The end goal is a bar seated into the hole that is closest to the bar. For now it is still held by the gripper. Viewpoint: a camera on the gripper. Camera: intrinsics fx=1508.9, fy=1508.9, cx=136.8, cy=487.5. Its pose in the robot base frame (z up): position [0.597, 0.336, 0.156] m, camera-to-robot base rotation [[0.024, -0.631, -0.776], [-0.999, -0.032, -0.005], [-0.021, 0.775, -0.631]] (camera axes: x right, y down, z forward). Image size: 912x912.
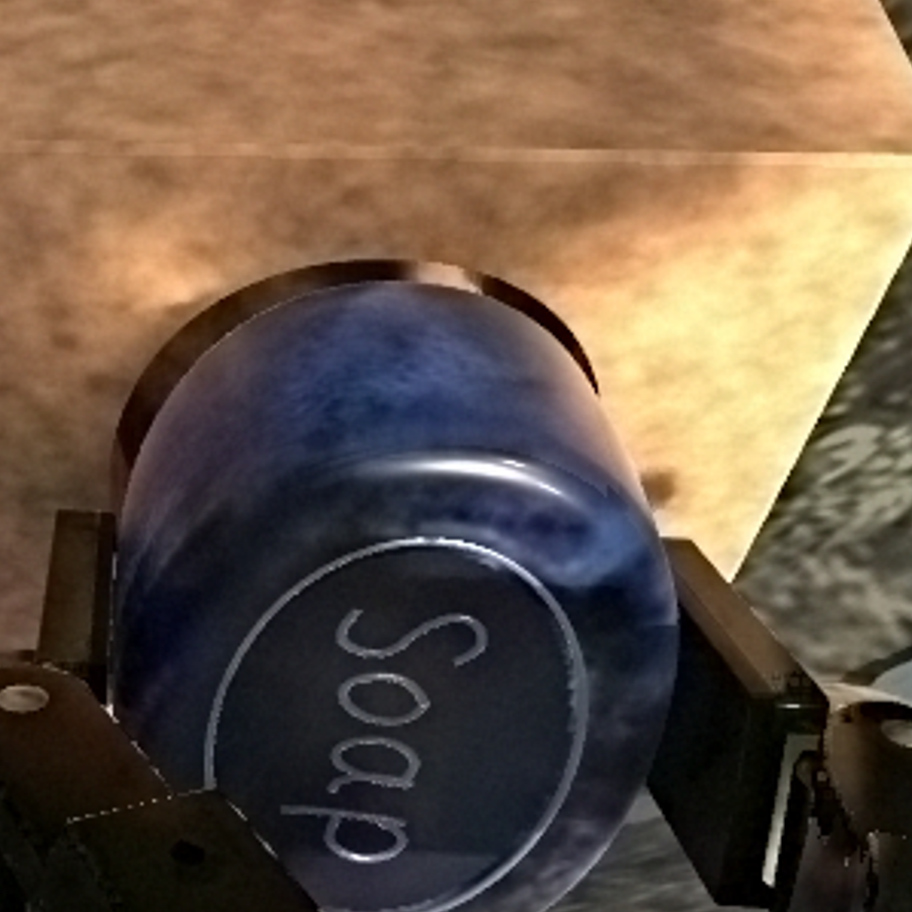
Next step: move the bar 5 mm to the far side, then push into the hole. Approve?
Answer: Not yet. Swing the bar's tail end 3° left and 14° to the far side, pivoting on its leading end. Then make that move, and slide it straight in.
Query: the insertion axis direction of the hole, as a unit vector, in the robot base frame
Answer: [0.00, 0.00, -1.00]
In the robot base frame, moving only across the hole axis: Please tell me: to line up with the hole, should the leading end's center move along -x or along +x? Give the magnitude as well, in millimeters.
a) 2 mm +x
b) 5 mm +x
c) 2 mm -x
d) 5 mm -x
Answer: d
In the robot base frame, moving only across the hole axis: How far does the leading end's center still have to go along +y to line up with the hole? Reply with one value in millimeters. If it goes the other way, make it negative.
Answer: 0
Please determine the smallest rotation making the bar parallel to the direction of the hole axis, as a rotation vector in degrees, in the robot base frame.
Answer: [-1, -14, 0]
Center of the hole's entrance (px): (346, 498)
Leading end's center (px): (358, 561)
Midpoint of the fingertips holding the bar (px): (353, 599)
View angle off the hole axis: 51°
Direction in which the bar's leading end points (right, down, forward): [0.00, -0.60, 0.80]
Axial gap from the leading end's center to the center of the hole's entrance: 14 mm
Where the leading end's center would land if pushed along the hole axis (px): (350, 469)
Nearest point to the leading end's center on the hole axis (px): (354, 589)
